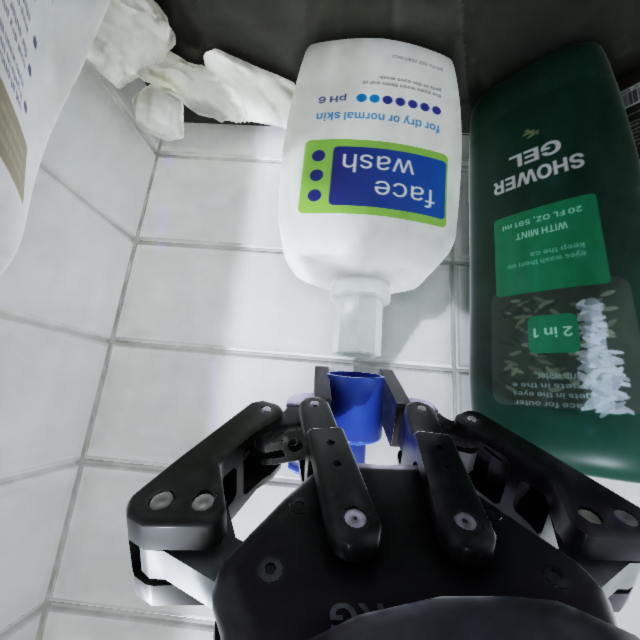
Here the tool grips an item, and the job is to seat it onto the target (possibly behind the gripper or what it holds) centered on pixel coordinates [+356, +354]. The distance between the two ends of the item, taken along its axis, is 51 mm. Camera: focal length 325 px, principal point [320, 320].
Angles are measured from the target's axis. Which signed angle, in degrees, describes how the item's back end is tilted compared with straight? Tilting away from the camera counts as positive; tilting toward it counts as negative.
+10.9°
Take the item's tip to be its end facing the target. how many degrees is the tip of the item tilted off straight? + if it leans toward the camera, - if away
+10.9°
